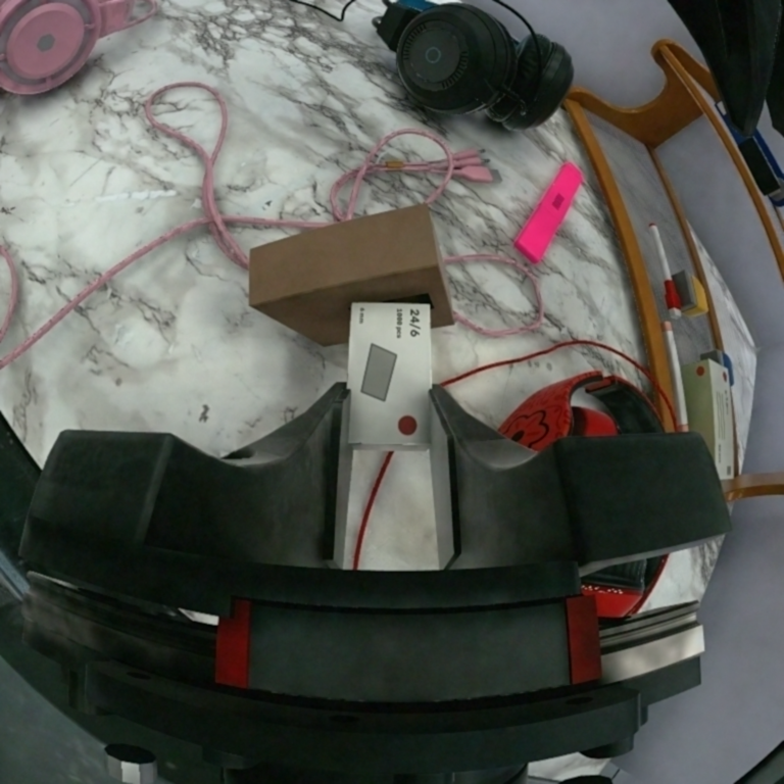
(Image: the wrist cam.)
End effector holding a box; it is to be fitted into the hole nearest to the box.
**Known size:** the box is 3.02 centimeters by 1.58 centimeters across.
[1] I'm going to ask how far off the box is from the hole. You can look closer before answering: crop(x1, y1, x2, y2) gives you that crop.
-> crop(200, 200, 490, 490)
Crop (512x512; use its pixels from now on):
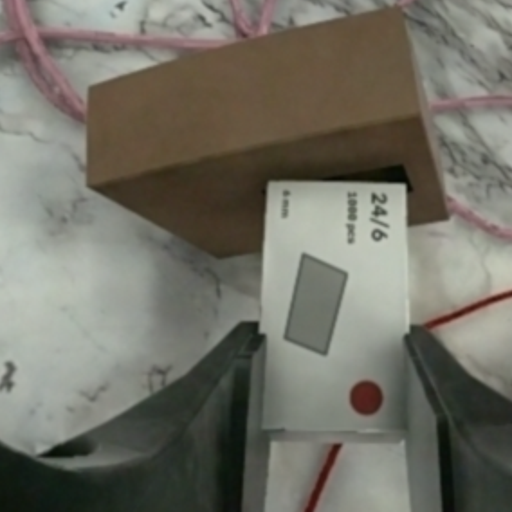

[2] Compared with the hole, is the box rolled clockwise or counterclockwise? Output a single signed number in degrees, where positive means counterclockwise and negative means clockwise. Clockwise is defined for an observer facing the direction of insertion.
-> -15

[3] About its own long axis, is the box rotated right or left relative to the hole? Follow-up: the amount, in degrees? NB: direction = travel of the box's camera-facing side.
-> 15° right

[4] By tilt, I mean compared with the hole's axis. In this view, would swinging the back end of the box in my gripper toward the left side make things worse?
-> Yes

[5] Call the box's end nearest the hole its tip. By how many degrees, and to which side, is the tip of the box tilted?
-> 7° to the right

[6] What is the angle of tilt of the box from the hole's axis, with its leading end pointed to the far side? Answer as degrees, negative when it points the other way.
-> 9

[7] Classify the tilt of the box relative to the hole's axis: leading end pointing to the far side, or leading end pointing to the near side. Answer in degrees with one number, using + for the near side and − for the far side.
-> -9

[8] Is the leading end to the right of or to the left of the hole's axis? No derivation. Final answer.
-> left

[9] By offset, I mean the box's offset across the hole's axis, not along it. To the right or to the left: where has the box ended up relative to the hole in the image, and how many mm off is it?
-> To the left, 1.0 mm

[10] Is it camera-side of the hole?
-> Yes.

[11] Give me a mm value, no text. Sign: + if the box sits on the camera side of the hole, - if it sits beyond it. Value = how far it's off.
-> 10.5

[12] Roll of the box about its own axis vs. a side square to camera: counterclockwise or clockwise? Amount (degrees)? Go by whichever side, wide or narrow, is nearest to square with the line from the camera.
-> 0°

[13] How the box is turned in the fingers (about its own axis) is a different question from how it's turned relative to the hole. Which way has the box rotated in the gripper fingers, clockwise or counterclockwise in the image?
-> Clockwise

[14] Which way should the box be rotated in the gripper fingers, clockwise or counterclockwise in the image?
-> Counterclockwise
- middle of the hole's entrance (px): [339, 190]
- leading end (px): [336, 198]
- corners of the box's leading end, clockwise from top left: [268, 180], [405, 183], [398, 215], [272, 213]
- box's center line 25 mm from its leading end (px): [334, 300]
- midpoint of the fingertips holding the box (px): [331, 314]
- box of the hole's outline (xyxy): [260, 164, 414, 214]
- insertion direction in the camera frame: [-0.11, -0.98, 0.14]
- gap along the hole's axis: 5.7 mm
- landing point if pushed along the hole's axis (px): [333, 175]
